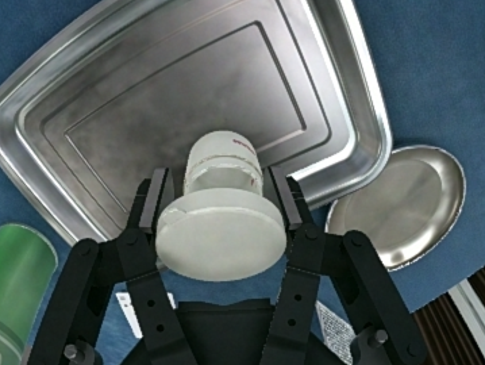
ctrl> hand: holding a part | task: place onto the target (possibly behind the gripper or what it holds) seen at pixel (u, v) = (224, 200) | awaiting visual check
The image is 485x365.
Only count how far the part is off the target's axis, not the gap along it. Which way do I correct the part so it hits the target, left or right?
right
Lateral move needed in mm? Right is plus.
3 mm
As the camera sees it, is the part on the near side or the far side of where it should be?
the near side
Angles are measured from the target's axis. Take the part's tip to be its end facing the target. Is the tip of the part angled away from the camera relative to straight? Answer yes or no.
no
